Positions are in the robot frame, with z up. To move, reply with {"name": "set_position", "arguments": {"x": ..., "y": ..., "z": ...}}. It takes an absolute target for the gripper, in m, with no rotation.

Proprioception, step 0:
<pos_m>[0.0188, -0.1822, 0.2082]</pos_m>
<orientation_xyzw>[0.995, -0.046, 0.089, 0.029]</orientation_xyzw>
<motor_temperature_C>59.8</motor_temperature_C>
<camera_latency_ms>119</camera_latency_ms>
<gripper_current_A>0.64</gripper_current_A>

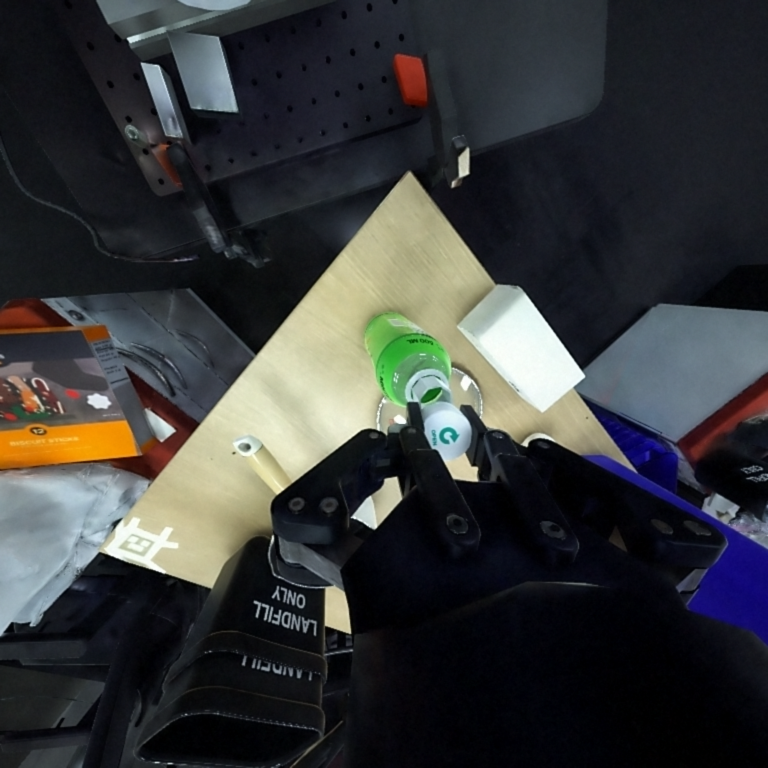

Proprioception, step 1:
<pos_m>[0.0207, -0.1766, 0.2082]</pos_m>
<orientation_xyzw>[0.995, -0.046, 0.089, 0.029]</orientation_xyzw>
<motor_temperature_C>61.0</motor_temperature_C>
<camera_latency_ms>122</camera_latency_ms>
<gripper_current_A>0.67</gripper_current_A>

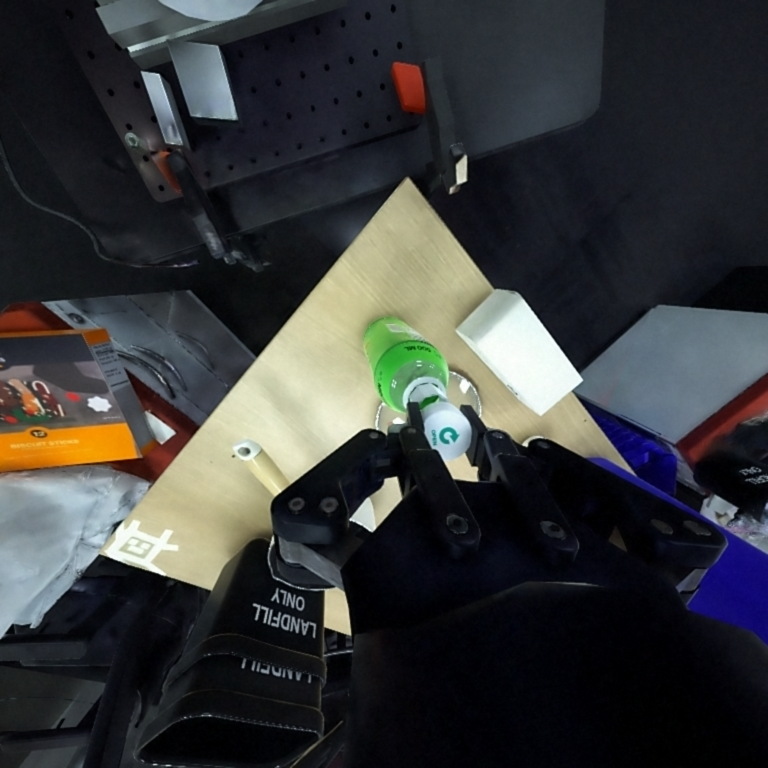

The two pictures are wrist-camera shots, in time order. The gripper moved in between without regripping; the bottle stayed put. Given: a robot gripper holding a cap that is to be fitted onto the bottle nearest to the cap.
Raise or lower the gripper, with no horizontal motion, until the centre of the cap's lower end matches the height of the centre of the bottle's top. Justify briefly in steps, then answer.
Now at [0.0207, -0.1766, 0.2082]
Move by [0.0000, 0.0000, -0.0129]
x: 0.0207 + 0.0000 = 0.0207
y: -0.1766 + 0.0000 = -0.1766
z: 0.2082 - 0.0129 = 0.1953
=> {"name": "set_position", "arguments": {"x": 0.0207, "y": -0.1766, "z": 0.1953}}
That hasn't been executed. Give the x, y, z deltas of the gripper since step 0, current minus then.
[0.0019, 0.0056, 0.0000]
